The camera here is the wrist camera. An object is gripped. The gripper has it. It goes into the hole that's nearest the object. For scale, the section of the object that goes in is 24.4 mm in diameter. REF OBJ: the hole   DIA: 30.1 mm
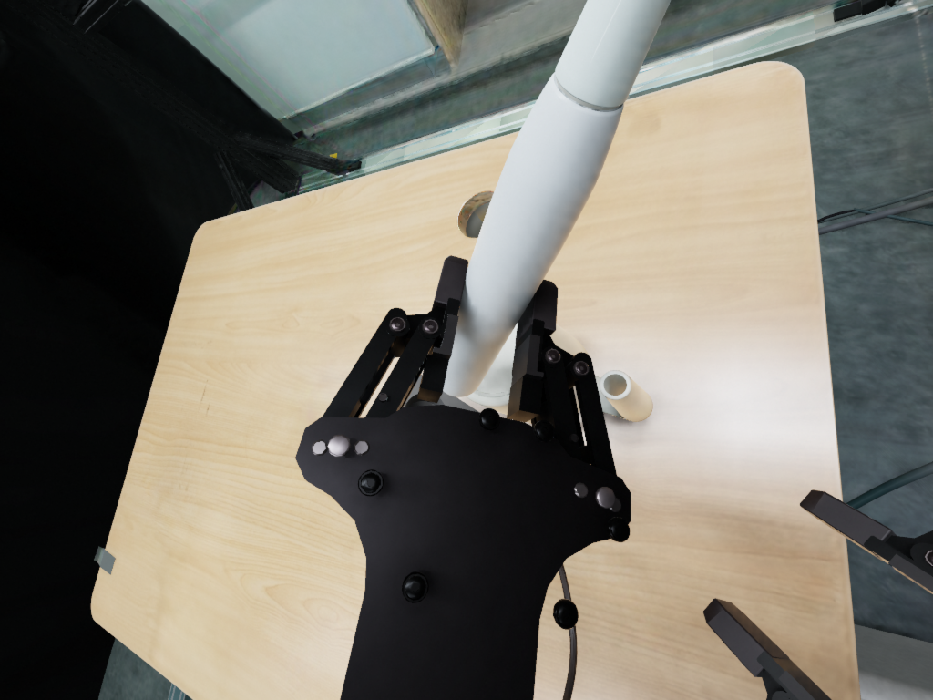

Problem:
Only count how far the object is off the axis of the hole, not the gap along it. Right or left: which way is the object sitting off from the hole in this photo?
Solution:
right

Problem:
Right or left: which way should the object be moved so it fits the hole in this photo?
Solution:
left

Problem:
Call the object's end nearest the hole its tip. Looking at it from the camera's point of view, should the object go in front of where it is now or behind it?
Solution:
behind

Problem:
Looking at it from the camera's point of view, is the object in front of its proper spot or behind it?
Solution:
front
